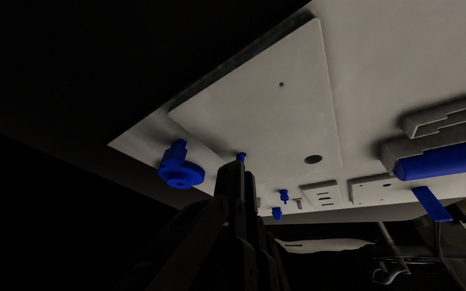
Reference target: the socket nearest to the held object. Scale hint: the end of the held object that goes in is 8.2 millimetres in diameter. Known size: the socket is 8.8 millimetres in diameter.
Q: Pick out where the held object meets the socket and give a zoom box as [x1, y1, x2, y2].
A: [180, 120, 280, 220]
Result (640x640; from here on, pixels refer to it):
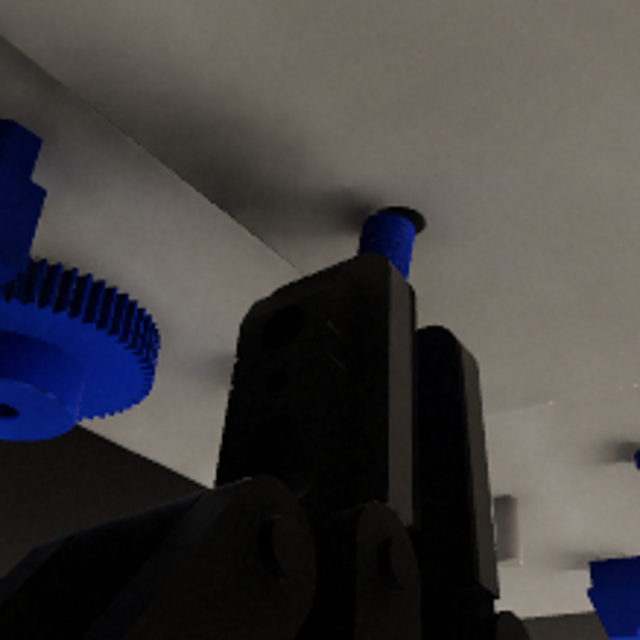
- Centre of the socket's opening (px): (396, 223)
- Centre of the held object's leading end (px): (388, 229)
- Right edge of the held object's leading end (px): (415, 232)
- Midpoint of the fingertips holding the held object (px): (368, 363)
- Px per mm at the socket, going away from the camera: 3.6
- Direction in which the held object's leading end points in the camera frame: [0.18, -0.73, 0.66]
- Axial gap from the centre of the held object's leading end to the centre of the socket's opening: 2 mm
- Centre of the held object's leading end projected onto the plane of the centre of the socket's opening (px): (389, 219)
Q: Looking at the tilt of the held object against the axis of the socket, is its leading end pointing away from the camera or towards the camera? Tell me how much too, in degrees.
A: Away, 5°
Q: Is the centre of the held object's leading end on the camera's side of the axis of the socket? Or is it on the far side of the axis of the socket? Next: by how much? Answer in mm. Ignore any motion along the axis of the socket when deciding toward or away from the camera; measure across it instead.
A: Camera's side, 1 mm
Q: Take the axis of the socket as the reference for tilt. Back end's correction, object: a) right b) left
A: a
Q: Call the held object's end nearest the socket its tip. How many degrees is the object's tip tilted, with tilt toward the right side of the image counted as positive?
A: 8°
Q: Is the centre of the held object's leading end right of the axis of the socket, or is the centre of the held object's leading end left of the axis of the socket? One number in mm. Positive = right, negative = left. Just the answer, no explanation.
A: -1
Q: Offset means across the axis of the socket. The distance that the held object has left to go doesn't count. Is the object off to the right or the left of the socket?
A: It's off to the left.
